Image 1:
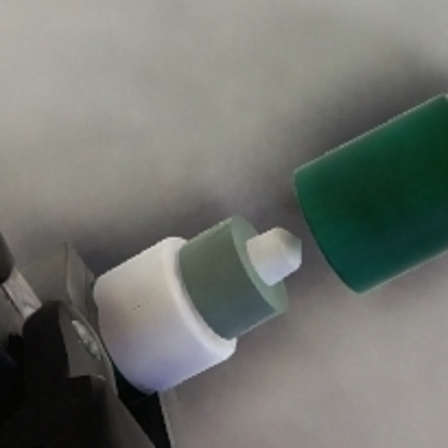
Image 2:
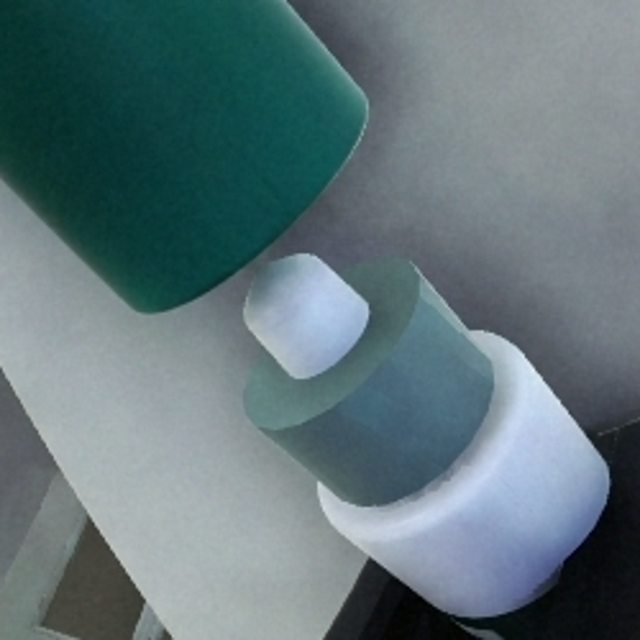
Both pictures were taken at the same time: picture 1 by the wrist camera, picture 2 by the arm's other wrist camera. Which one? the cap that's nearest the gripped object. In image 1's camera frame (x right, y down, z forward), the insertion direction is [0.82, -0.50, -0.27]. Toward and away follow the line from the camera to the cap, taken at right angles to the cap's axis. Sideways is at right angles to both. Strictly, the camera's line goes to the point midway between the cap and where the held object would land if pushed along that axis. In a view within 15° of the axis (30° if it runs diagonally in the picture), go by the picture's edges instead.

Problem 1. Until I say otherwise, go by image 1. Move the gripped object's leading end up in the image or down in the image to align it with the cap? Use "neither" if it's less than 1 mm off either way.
neither
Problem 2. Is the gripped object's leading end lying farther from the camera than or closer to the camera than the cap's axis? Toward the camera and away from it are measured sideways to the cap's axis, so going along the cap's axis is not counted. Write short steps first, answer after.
Image 1: leading end at (301, 240), cap at (328, 231)
Image 2: leading end at (256, 265), cap at (246, 199)
Let g be the gap along the axis, d the offset away from image 1's camera, and s the offset downward in image 1
s ≈ -0.5 mm
In image 1 it looks 3.7 mm out along the axis: 0.97 g - 0.23 d = 3.7
In image 2 it looks -2.2 mm across the axis (right is positive): 0.88 d + 0.48 s = -2.2
Solving: g = 3.3 mm, d = -2.2 mm
Answer: closer
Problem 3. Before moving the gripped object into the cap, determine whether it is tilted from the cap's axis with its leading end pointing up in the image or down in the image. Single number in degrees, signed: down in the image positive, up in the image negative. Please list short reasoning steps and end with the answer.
Leading end at (301, 240)
30 mm back along its center line: (123, 336)
If it were straight, that would be at (121, 332)
The difference has a component of 4.8 px down in the image
At about 7.27 px/mm, that's 4.8 / 7.27 = 0.7 mm
Its tail end leans asin(0.7 / 30) = 1° that way, so its leading end points up in the image
Answer: -1
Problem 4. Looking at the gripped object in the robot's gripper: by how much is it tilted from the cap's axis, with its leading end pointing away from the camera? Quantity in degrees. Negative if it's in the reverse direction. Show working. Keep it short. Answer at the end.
Leading end at (301, 240)
30 mm back along its center line: (123, 336)
If it were straight, that would be at (121, 332)
The difference has a component of 0.4 px closer to the camera
At about 3.05 px/mm, that's 0.4 / 3.05 = 0.1 mm
Its tail end leans asin(0.1 / 30) = 0° that way
Answer: 0
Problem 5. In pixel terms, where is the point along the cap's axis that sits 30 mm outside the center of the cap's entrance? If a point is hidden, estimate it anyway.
(147, 323)
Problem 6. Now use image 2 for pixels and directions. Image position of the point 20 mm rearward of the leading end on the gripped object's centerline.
(442, 454)
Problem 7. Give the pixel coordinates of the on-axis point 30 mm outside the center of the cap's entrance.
(501, 476)
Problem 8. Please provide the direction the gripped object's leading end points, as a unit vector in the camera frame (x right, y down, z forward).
[-0.62, -0.65, -0.45]
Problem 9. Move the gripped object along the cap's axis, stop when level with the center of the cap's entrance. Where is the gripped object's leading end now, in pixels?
(220, 227)
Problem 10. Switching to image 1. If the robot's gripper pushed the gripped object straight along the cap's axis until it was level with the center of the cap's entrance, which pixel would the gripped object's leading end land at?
(322, 229)
